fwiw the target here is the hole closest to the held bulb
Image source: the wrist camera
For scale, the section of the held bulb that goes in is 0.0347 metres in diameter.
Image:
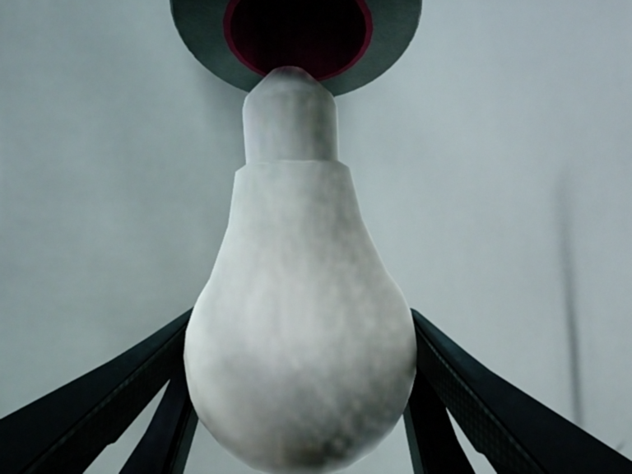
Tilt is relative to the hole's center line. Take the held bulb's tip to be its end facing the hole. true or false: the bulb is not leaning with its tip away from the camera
true

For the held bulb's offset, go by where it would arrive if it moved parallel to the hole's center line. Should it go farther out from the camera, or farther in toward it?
Farther in toward the camera, 1.8 mm.

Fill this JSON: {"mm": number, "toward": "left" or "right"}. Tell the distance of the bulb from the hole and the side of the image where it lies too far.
{"mm": 3.1, "toward": "left"}
